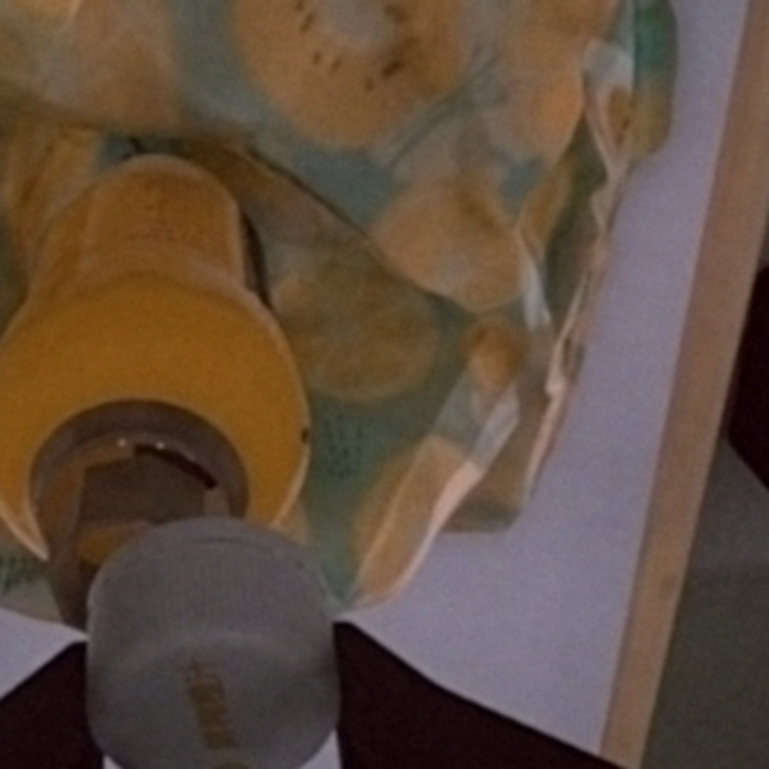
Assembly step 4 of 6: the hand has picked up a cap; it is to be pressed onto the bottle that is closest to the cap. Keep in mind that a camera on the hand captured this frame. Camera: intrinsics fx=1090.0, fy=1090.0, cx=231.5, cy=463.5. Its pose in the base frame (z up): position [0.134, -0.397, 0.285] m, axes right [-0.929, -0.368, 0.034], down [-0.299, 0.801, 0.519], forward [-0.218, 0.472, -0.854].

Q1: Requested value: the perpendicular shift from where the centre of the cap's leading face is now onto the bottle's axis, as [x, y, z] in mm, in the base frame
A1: [7.1, 12.0, 0.0]
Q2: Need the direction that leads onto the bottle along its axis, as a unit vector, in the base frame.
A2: [0.00, 0.00, -1.00]
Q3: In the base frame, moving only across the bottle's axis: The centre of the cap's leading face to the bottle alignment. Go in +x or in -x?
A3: +x
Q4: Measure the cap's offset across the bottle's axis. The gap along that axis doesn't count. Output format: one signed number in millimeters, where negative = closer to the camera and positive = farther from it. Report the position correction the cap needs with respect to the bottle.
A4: 9.1
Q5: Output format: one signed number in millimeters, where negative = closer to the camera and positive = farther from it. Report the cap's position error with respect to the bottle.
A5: -9.1
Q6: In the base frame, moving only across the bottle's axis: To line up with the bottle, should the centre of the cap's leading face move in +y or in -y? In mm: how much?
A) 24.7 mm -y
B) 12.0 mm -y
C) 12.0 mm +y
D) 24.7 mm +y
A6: C
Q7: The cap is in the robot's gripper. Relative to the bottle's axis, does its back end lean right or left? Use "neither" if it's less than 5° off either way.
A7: neither
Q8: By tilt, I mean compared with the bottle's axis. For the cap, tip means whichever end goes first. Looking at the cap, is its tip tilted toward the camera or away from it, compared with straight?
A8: toward
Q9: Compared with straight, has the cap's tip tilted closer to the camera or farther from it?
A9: Closer to the camera.
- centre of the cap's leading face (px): (208, 605)
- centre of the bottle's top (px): (132, 584)
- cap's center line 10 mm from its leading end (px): (211, 663)
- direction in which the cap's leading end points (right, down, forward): [-0.06, -0.62, 0.78]
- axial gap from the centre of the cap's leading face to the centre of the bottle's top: 16.0 mm
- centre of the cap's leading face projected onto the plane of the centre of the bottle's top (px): (207, 535)
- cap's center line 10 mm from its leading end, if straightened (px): (210, 656)
